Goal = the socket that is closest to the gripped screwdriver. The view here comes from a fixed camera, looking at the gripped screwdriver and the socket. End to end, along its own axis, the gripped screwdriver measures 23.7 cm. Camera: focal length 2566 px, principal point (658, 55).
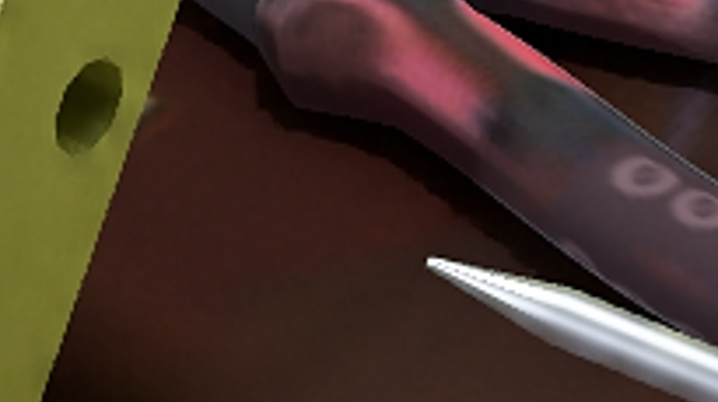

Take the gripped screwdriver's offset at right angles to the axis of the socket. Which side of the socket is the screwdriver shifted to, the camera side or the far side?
The far side, 2 mm.

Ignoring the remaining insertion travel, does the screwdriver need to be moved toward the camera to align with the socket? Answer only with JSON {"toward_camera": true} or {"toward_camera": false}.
{"toward_camera": true}

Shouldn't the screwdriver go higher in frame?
Yes

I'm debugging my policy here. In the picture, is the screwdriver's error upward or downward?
Downward

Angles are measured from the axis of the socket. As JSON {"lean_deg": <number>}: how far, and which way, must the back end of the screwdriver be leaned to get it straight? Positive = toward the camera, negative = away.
{"lean_deg": 21}

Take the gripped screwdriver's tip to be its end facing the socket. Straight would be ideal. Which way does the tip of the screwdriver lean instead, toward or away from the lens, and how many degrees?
Toward the lens, 21°

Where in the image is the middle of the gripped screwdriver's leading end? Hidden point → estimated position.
(427, 261)

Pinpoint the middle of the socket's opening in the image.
(89, 106)

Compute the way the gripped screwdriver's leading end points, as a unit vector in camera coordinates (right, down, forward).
[-0.92, -0.38, -0.01]

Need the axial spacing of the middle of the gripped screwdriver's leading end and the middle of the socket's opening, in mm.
31 mm

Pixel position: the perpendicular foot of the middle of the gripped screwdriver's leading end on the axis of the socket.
(424, 247)

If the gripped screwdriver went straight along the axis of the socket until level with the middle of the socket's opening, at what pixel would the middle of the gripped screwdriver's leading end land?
(94, 120)
